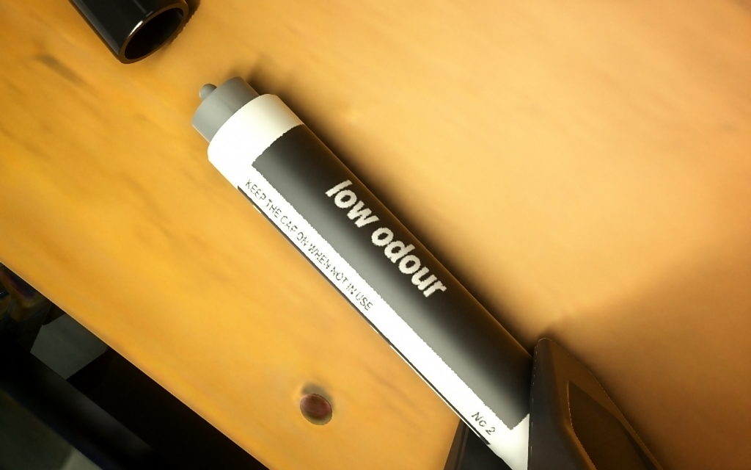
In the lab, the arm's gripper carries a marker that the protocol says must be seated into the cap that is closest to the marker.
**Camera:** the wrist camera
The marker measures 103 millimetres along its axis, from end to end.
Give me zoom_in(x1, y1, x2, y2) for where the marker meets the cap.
zoom_in(70, 0, 460, 390)
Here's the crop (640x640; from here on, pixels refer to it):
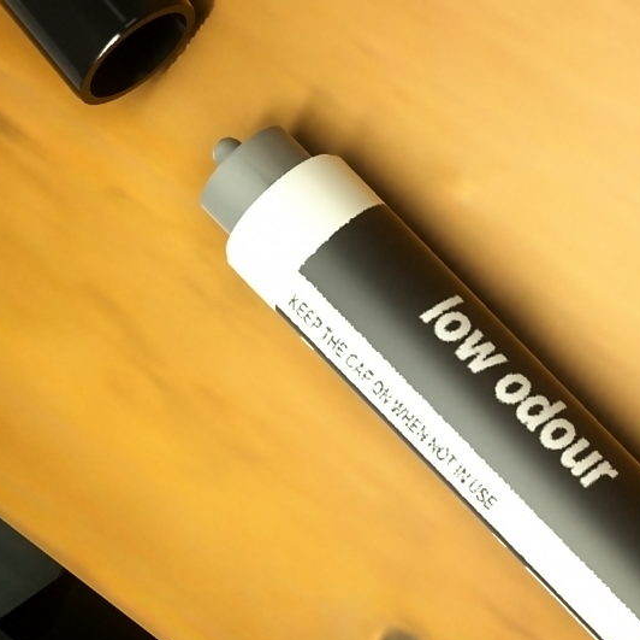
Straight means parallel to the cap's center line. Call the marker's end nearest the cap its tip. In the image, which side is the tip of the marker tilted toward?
Left
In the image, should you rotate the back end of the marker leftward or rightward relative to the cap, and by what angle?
Leftward, 3°
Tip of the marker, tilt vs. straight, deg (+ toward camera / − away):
-5°
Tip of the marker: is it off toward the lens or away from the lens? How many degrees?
Away from the lens, 5°
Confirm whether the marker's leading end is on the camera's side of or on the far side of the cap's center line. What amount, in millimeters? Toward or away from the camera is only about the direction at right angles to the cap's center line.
1.7 mm to the far side
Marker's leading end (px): [218, 142]
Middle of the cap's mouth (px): [139, 55]
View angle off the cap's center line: 71°
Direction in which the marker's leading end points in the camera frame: [-0.70, -0.71, 0.08]
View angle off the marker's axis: 70°
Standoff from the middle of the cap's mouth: 13.3 mm
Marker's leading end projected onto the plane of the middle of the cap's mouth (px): [144, 57]
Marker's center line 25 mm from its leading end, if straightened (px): [358, 300]
